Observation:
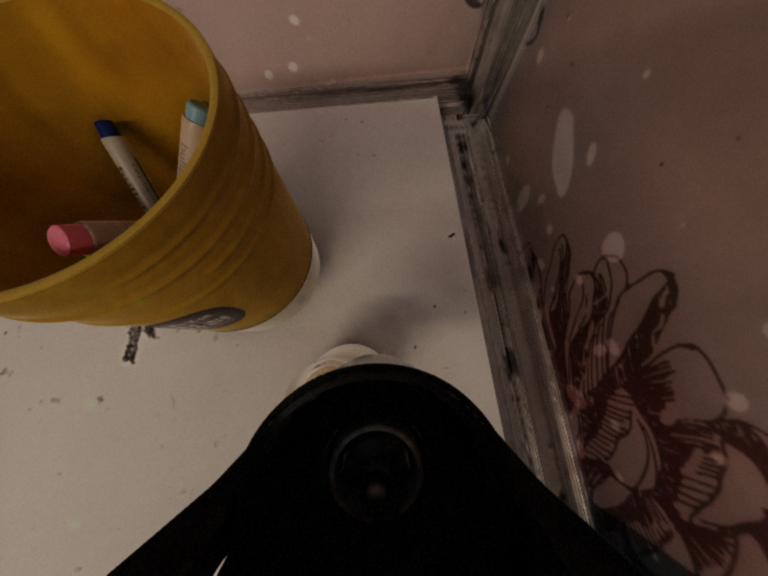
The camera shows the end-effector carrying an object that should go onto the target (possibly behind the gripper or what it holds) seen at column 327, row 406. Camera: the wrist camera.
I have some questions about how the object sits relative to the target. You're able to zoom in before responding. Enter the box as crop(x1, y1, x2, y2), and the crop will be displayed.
crop(220, 266, 530, 576)
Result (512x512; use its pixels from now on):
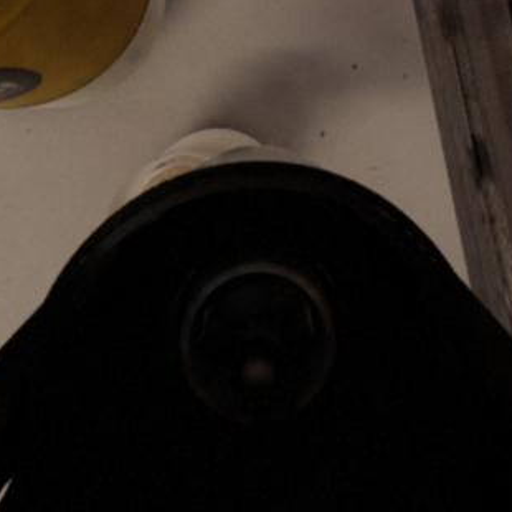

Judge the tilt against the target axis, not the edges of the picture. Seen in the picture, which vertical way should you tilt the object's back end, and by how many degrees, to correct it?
Up, 11°

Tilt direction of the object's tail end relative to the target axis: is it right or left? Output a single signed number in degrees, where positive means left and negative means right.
-2

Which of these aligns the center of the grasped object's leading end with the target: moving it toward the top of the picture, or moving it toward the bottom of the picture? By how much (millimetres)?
0 mm
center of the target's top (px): x=177, y=232
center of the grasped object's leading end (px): x=257, y=236
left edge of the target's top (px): x=102, y=232
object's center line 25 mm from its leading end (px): x=258, y=287
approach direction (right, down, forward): [0.01, 0.26, 0.97]
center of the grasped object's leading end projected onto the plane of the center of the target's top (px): x=258, y=232
